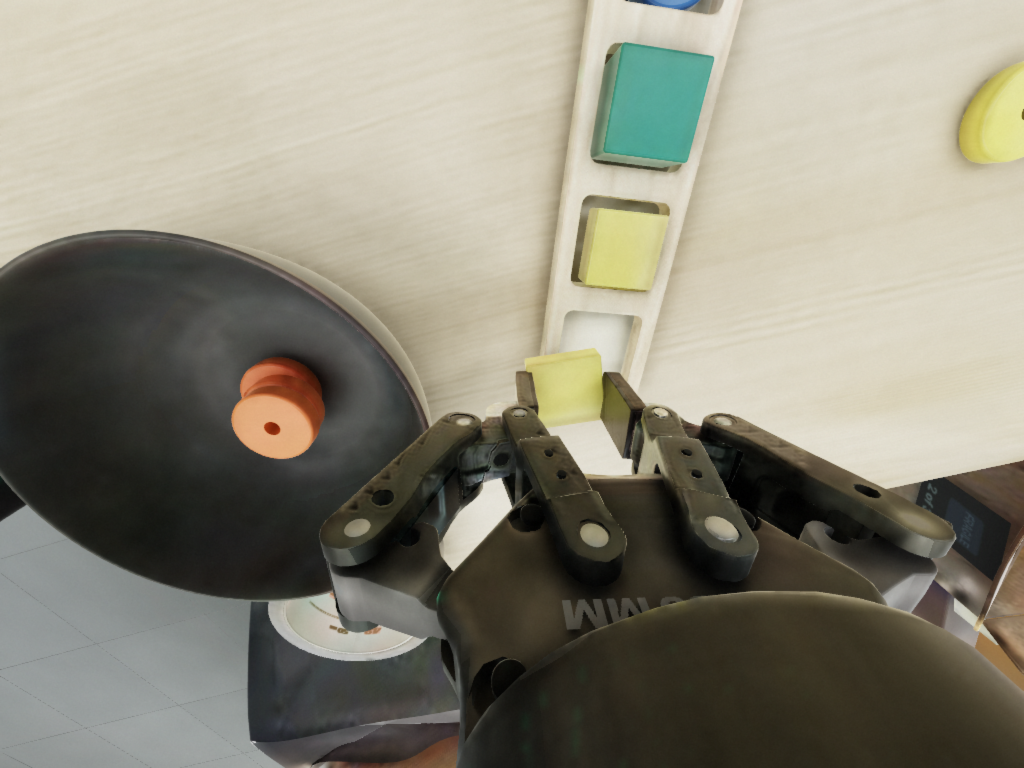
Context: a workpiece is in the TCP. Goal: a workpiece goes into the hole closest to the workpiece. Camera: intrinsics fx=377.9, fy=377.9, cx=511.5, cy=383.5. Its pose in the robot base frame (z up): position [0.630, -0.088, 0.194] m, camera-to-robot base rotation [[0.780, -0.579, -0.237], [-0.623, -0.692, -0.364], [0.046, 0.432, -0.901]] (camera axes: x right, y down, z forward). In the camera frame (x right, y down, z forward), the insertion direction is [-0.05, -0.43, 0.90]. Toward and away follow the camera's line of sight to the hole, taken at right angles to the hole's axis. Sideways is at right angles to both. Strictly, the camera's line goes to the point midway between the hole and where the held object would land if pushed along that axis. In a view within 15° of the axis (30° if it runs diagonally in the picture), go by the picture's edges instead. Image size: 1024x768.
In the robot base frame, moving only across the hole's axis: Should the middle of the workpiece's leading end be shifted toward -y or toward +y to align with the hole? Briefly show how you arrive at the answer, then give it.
Move to the right ≈ 22.2 mm, along [0.99, -0.15, 0.00]
Move away from the viewer ≈ 3.1 mm, along [-0.15, -0.99, 0.00]
y: 22.2 × -0.15 + 3.1 × -0.99 = -6.4 mm
Answer: -y

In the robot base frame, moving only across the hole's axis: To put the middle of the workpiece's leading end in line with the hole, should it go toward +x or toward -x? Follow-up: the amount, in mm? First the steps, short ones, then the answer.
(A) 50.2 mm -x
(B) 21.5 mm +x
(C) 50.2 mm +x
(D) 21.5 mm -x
Move to the right ≈ 22.2 mm, along [0.99, -0.15, 0.00]
Move away from the viewer ≈ 3.1 mm, along [-0.15, -0.99, 0.00]
x: 22.2 × 0.99 + 3.1 × -0.15 = 21.5 mm
Answer: B

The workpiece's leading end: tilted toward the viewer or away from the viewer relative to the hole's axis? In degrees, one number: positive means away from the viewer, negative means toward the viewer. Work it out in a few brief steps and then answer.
Leading end at [563, 384]
10 mm back along its center line: [566, 393]
If it were straight, that would be at [566, 394]
The difference has a component of 0.7 px toward the viewer
At about 1.98 px/mm, that's 0.7 / 1.98 = 0.4 mm
Its back end leans asin(0.4 / 10) = 2° that way, so its leading end points away from the viewer
Answer: 2

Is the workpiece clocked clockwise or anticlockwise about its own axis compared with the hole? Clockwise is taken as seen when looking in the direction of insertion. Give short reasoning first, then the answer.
Across its leading end, its midline runs from [528, 389] to [597, 379]
Matched to the hole, that would run from [528, 381] to [597, 386]
So it's rolled about 14° anticlockwise
Answer: Anticlockwise

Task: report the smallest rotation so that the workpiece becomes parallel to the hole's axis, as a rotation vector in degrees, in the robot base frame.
[2, -1, 0]

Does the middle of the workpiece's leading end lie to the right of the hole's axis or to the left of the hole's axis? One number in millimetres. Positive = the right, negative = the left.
-22.2

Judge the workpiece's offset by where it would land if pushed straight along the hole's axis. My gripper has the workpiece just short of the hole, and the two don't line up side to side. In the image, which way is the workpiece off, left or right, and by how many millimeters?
Left, 22.2 mm

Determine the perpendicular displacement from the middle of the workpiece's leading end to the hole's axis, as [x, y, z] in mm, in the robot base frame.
[21.5, -6.4, 0.0]

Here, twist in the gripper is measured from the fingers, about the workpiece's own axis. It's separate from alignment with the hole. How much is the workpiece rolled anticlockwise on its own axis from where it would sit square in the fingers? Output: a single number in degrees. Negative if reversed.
10
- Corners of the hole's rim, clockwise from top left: [565, 309], [644, 316], [626, 387], [553, 382]
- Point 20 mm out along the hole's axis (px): [608, 365]
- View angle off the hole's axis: 26 degrees
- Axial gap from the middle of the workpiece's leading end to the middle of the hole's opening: 21.4 mm
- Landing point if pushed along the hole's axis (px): [556, 366]
